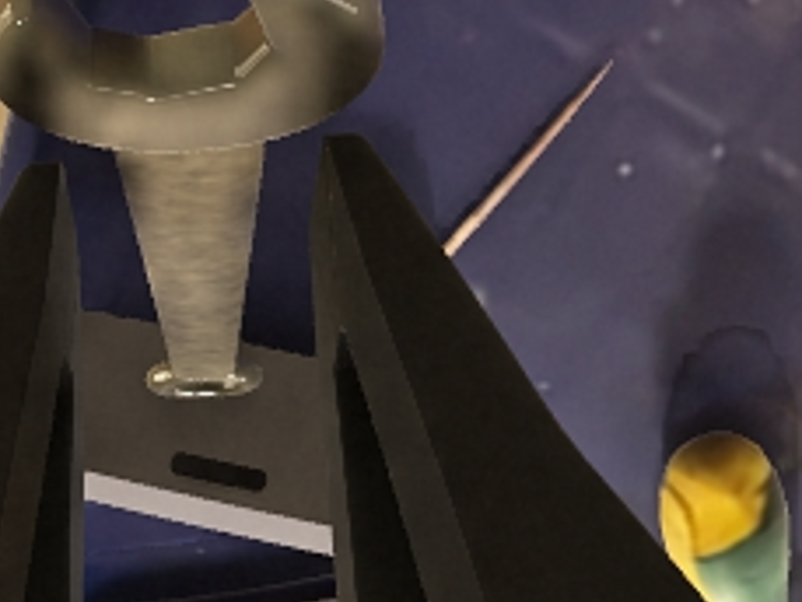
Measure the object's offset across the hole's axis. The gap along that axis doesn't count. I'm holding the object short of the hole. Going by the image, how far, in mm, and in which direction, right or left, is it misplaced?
2 mm, left
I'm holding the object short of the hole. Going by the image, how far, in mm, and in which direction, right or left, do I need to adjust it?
2 mm, right
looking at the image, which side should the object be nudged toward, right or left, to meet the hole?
right
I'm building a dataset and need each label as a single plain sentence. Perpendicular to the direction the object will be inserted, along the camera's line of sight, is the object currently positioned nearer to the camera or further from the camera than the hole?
It is positioned further from the camera.
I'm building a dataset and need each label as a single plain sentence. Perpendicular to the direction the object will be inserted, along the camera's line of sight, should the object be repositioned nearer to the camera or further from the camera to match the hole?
It should be repositioned nearer to the camera.
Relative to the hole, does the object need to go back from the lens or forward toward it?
Forward toward the lens, 5 mm.
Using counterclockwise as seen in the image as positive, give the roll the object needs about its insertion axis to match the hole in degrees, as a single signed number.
-16
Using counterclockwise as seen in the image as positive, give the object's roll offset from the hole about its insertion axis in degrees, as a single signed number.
16
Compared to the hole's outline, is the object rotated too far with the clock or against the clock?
against
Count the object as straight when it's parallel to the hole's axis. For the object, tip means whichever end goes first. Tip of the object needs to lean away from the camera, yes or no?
No
